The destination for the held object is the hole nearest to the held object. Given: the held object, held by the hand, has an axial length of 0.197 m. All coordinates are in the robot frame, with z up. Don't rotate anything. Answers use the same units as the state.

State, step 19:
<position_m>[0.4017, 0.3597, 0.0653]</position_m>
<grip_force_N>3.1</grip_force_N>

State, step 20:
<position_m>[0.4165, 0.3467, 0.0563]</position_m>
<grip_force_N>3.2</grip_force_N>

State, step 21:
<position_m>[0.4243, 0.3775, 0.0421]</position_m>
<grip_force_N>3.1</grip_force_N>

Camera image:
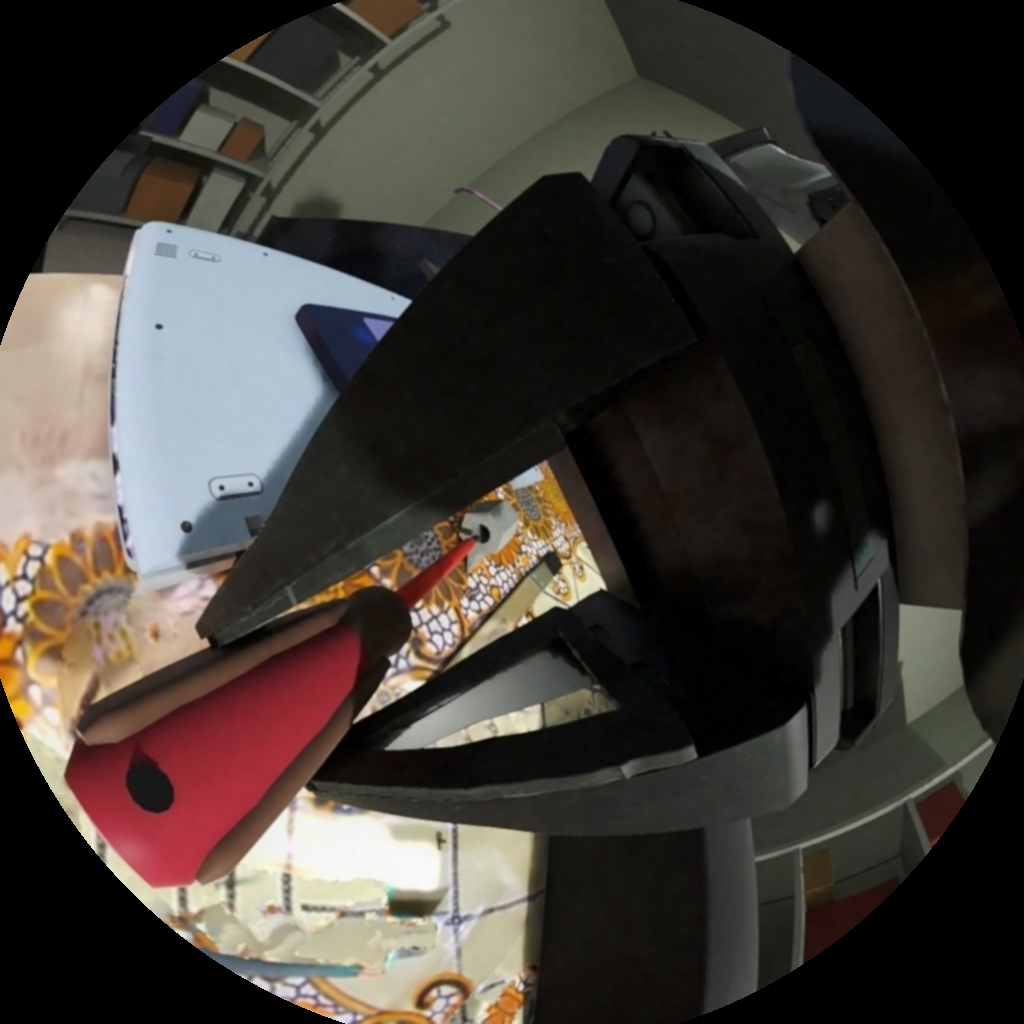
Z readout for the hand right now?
0.0421
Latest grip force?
3.1 N
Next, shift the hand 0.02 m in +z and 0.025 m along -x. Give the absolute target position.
[0.3993, 0.3775, 0.0621]
